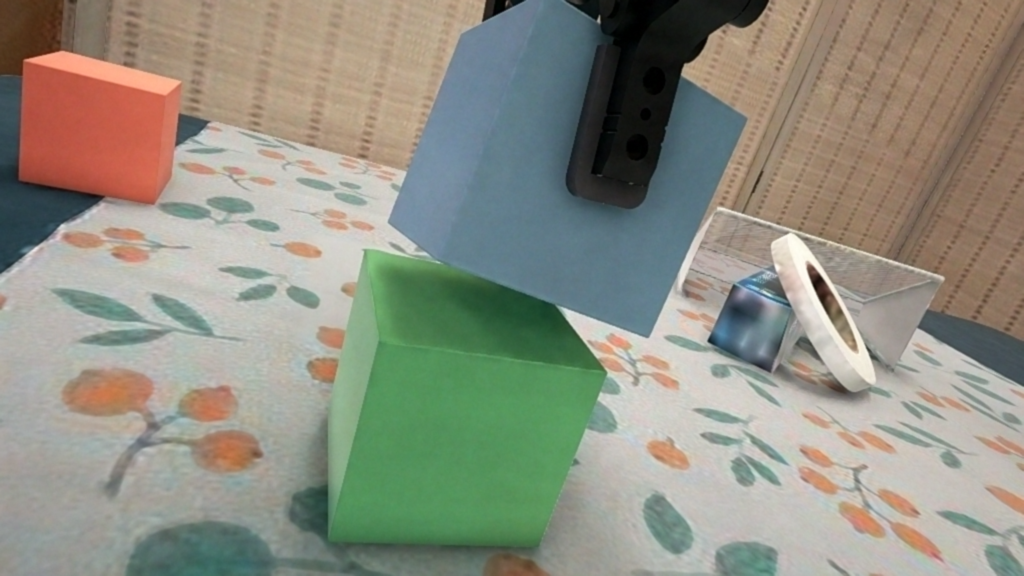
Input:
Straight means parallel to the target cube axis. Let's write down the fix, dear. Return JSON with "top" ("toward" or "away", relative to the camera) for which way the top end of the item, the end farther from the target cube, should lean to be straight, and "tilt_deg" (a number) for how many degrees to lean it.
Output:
{"top": "toward", "tilt_deg": 14}
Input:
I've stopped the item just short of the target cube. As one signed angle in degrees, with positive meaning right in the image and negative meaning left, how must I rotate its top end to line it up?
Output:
-5°
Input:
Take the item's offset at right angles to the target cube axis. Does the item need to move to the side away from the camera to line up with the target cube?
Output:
Yes
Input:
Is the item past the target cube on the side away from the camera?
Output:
No
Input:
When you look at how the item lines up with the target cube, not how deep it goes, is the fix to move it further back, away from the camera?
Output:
Yes
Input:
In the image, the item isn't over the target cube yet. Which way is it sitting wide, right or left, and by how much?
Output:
Right, 7.0 mm
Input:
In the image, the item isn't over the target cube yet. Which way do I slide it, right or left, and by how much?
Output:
Left, 7.0 mm
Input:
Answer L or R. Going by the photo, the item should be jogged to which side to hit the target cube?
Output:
L
